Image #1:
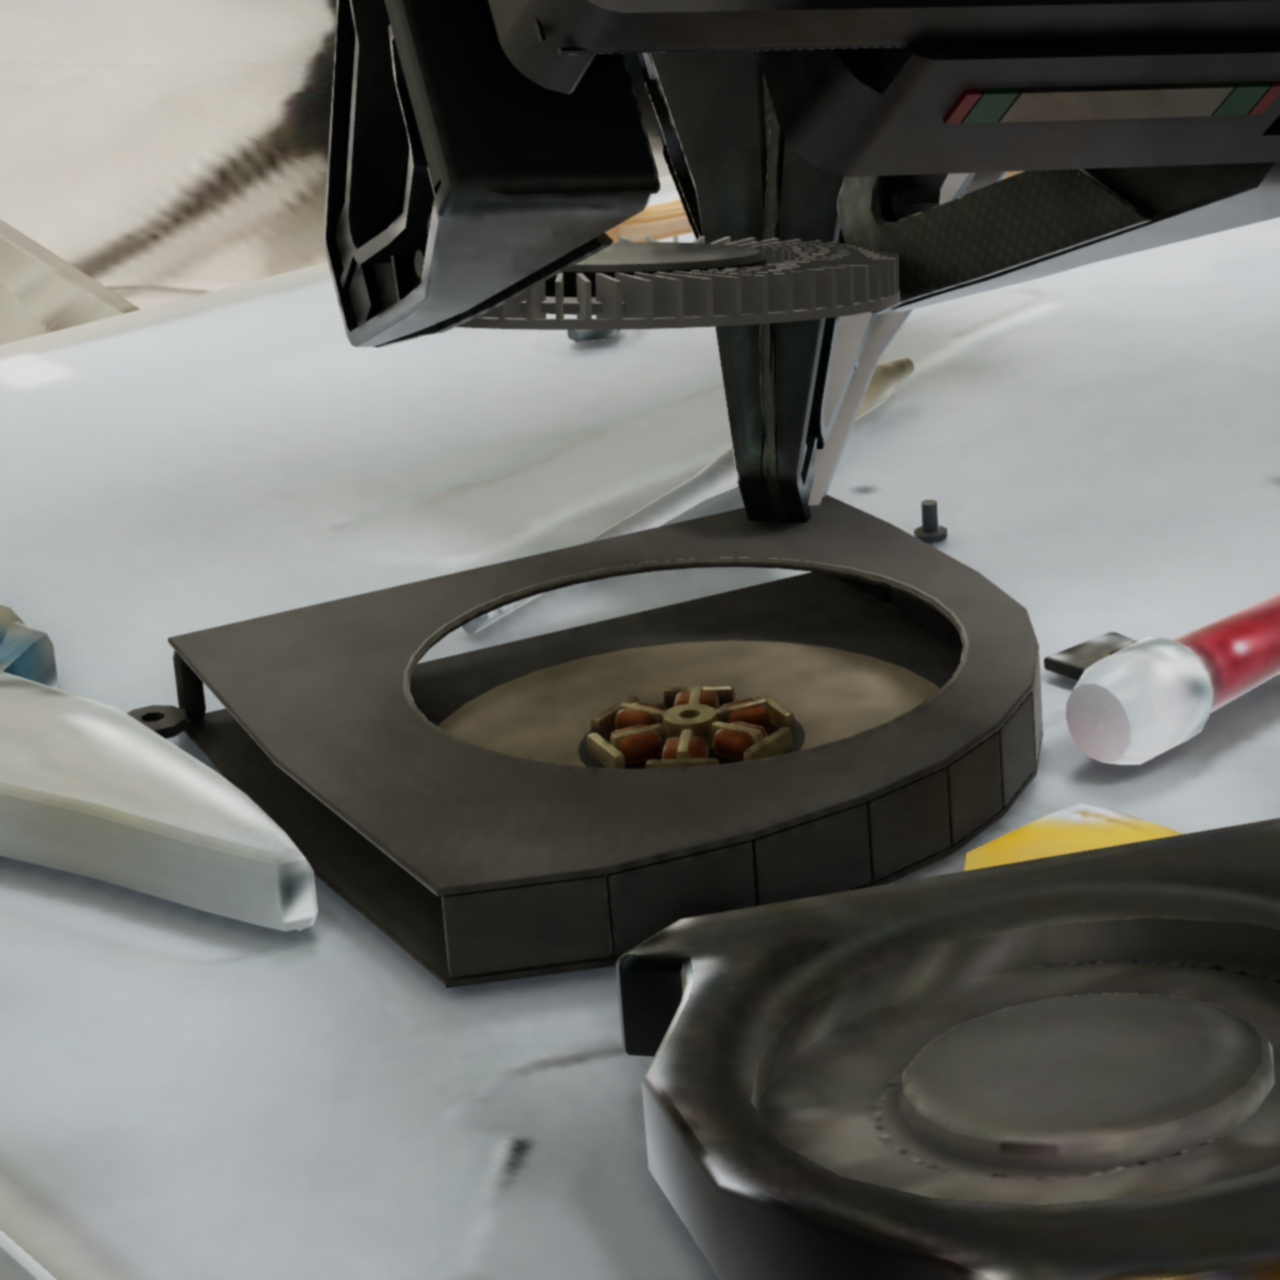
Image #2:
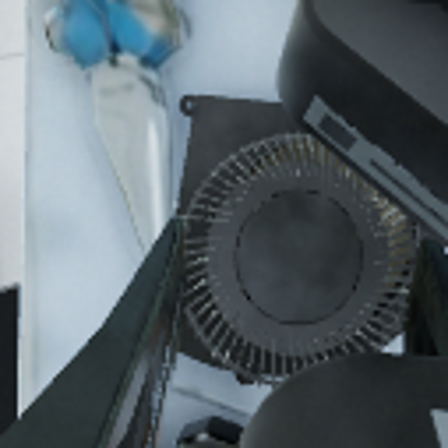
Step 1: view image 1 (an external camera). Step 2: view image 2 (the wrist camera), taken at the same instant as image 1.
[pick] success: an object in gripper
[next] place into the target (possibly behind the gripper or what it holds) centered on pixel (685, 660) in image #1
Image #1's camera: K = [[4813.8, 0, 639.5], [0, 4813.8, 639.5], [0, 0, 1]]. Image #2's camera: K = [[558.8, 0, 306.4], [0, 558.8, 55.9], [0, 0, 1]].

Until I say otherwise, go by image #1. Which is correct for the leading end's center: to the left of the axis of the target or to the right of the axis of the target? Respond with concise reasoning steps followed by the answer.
Leading end at (620, 303), target at (685, 660)
Gap along the axis ≈ 40.9 mm
Pushed straight in, it lands at (648, 659)
Its miss has a component of 36.9 px to the left
Scale that way ≈ 9.16 px/mm
Offset = 36.9 / 9.16 = 4.0 mm
Answer: left

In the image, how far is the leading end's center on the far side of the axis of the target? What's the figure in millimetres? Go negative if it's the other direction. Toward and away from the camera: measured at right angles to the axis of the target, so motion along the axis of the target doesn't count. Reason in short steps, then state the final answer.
Leading end at (620, 303), target at (685, 660)
Gap along the axis ≈ 40.9 mm
Pushed straight in, it lands at (648, 659)
Its miss has a component of 3.9 px further from the camera
Scale that way ≈ 3.44 px/mm
Offset = 3.9 / 3.44 = 1.1 mm
Answer: 1.1

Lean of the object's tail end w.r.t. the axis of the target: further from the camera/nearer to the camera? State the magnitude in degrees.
further, 13°

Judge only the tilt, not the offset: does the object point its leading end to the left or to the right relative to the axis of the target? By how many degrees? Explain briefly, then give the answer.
Leading end at (620, 303)
10 mm back along its center line: (619, 208)
If it were straight, that would be at (613, 212)
The difference has a component of 5.9 px to the right
At about 9.47 px/mm, that's 5.9 / 9.47 = 0.6 mm
Its tail end leans asin(0.6 / 10) = 3° that way, so its leading end points to the left
Answer: left, 3°
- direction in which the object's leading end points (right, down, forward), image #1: [0.01, 0.99, 0.16]
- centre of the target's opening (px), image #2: (320, 232)
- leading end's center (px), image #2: (298, 253)
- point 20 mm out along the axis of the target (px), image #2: (316, 246)
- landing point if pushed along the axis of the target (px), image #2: (311, 222)

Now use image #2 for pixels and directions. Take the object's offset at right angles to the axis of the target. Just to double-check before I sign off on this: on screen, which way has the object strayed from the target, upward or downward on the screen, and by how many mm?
Upward, 2.9 mm

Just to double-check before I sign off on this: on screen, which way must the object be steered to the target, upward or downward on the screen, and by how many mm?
Downward, 2.9 mm
